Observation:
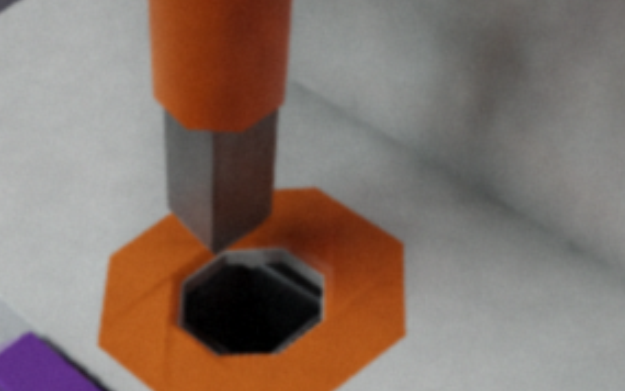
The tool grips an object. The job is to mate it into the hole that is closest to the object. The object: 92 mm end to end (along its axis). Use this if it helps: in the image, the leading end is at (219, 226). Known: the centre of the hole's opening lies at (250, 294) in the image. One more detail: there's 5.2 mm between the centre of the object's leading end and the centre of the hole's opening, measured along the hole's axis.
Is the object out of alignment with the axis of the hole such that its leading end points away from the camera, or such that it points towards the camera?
Away
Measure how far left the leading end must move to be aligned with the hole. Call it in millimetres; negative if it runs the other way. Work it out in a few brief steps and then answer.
Leading end at (219, 226), hole at (250, 294)
Gap along the axis ≈ 5.2 mm
Pushed straight in, it lands at (223, 261)
Its miss has a component of 22.9 px left
Scale that way ≈ 9.33 px/mm
Offset = 22.9 / 9.33 = 2.5 mm
Answer: -2.5
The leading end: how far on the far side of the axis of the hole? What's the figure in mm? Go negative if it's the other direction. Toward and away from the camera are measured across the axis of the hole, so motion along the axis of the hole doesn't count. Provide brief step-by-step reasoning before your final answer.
Leading end at (219, 226), hole at (250, 294)
Gap along the axis ≈ 5.2 mm
Pushed straight in, it lands at (223, 261)
Its miss has a component of 35.9 px away from the camera
Scale that way ≈ 6.65 px/mm
Offset = 35.9 / 6.65 = 5.4 mm
Answer: 5.4
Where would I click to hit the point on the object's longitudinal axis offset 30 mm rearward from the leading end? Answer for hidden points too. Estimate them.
(221, 18)
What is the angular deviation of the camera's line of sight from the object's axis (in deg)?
37°
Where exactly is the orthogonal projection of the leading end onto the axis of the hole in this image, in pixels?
(246, 259)
